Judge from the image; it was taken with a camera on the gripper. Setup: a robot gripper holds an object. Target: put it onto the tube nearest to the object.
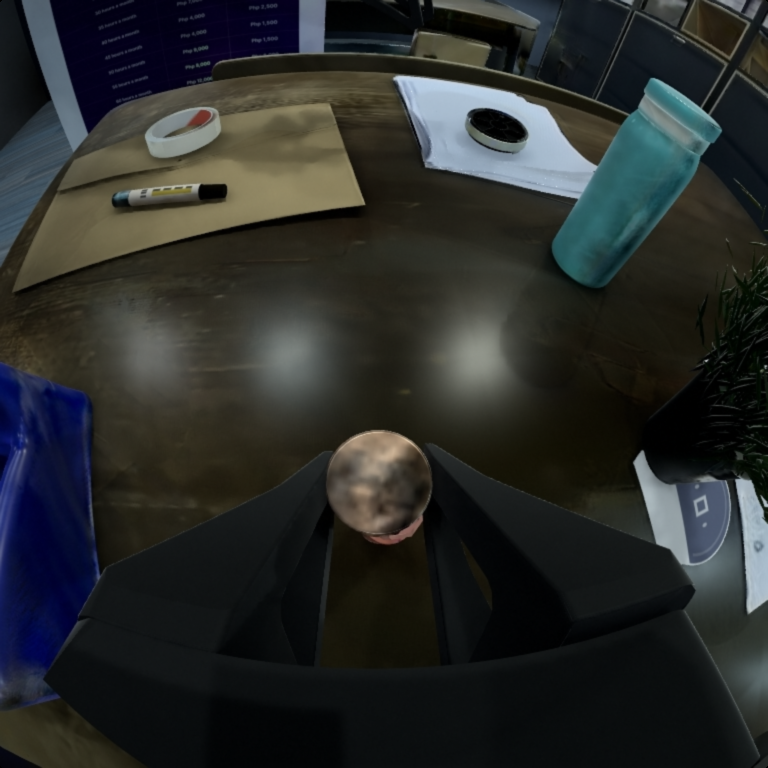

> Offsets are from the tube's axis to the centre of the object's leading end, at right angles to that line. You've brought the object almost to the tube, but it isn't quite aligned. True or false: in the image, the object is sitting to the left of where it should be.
True
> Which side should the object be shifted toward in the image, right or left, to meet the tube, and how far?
Right, 10.1 mm
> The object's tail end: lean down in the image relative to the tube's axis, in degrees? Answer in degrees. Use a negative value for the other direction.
0
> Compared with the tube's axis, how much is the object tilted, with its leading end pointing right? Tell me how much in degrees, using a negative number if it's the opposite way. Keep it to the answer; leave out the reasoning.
5
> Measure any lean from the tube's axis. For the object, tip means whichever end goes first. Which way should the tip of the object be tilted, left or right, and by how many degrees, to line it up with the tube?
Left, 5 degrees
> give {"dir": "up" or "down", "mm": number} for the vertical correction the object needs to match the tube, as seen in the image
{"dir": "down", "mm": 3.5}
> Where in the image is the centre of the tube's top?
(397, 514)
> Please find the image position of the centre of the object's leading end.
(378, 498)
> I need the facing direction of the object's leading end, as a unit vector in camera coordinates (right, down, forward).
[-0.02, 0.41, 0.91]
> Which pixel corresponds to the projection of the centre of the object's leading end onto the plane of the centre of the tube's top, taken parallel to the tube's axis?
(372, 505)
